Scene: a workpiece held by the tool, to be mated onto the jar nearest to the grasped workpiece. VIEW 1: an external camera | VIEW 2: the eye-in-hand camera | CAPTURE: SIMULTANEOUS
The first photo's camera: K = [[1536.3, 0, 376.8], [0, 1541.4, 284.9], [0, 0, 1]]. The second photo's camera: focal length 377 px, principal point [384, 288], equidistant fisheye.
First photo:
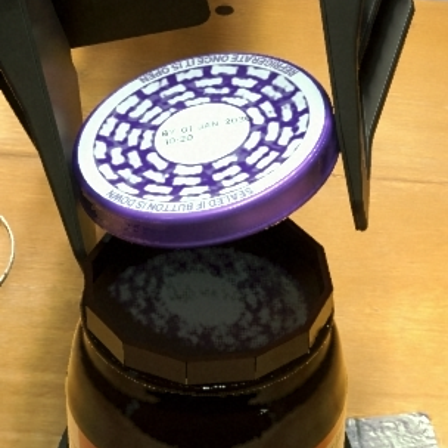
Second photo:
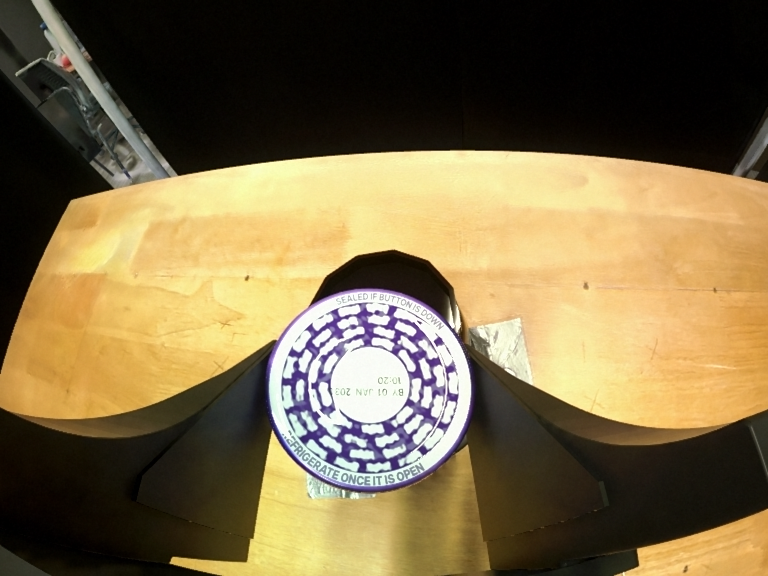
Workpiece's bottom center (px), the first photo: [209, 158]
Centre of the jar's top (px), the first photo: [208, 274]
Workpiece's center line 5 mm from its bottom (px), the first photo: [204, 142]
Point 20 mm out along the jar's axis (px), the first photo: [208, 209]
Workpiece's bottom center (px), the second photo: [369, 390]
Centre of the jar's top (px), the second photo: [379, 316]
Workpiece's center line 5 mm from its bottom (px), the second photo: [370, 386]
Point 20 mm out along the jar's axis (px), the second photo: [368, 293]
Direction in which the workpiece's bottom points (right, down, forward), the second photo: [-0.04, 0.47, 0.88]
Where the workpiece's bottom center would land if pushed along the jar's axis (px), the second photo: [376, 396]
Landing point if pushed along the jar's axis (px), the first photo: [209, 195]

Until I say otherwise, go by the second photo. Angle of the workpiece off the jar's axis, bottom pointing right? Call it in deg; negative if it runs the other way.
-12.6

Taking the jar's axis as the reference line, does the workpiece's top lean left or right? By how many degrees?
Right, 12.6°

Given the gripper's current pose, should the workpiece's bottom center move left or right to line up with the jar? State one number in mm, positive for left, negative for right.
-1

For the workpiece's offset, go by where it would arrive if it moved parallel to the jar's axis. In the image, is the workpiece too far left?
Yes

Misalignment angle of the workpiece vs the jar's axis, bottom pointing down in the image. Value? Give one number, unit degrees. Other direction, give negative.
0.9

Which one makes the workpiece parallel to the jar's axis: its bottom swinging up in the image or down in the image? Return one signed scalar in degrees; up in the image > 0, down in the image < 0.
0.9

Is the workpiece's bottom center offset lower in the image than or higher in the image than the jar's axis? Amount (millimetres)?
Lower, 30 mm

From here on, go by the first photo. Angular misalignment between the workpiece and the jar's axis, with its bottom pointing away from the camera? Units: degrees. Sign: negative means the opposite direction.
1.3
